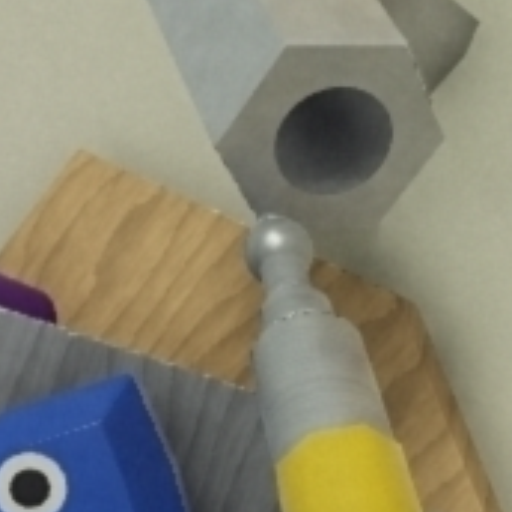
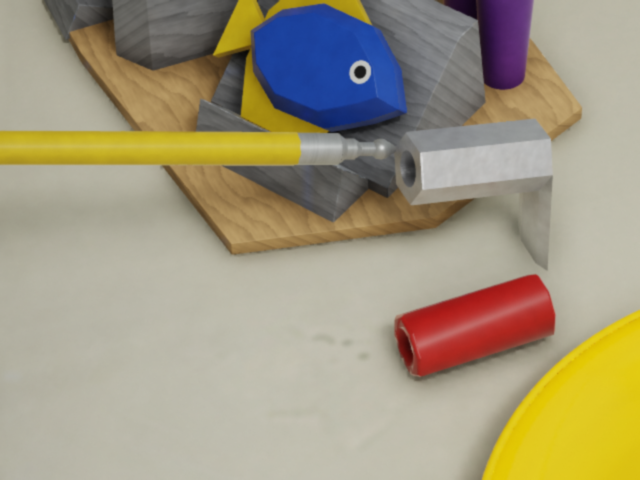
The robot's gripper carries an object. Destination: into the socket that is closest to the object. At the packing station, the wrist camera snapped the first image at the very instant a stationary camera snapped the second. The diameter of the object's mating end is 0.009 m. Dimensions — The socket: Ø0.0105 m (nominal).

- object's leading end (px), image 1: (269, 219)
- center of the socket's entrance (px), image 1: (334, 142)
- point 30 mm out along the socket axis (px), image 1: (460, 367)
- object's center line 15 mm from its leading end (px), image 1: (300, 333)
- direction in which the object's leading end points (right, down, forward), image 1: [-0.28, -0.71, 0.65]
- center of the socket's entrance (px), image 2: (407, 168)
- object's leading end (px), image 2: (395, 149)
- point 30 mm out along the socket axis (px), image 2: (309, 179)
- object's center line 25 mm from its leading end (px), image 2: (312, 148)
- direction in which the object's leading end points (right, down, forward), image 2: [0.94, -0.01, 0.35]
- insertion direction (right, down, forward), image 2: [0.92, -0.11, 0.37]
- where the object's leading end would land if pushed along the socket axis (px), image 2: (396, 149)
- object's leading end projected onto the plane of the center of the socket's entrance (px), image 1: (268, 218)

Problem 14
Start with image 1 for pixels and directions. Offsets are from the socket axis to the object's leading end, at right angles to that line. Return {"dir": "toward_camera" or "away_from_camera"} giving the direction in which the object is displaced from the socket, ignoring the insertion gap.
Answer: {"dir": "away_from_camera"}

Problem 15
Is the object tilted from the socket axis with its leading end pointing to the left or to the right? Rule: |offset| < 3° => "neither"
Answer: right

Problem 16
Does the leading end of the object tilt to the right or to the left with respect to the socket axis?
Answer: right
